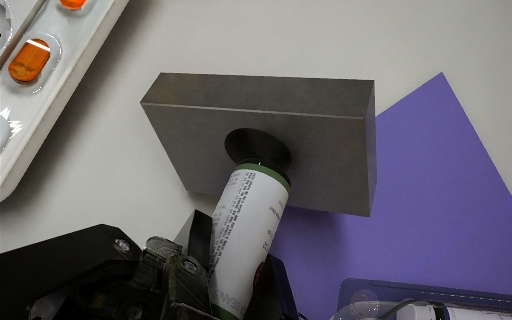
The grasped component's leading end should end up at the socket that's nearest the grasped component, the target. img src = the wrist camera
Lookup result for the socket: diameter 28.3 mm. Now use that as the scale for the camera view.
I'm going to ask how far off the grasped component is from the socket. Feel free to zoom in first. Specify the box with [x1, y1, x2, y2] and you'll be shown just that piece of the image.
[120, 40, 400, 320]
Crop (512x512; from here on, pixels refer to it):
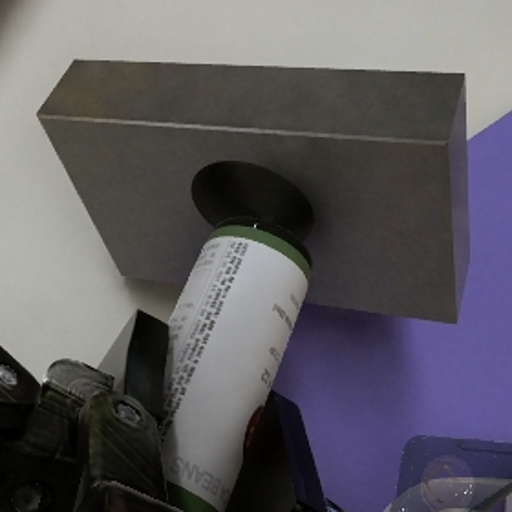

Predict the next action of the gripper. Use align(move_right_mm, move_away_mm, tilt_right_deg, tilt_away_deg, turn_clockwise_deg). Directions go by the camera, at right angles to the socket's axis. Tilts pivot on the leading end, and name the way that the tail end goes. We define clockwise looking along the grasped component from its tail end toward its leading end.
align(-5.8, -4.4, 1, -5, 0)

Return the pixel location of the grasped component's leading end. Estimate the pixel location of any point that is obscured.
(265, 244)

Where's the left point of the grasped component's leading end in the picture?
(217, 224)

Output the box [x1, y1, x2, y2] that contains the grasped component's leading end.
[216, 212, 314, 274]

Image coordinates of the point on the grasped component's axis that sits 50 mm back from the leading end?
(175, 458)

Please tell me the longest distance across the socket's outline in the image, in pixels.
130 px

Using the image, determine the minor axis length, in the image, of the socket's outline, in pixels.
78 px

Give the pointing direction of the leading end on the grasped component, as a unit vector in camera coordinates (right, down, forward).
[0.35, -0.79, 0.51]

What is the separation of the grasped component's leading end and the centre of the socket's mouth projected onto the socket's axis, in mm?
4.7 mm

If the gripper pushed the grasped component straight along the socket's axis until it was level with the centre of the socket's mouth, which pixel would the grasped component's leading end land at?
(271, 228)
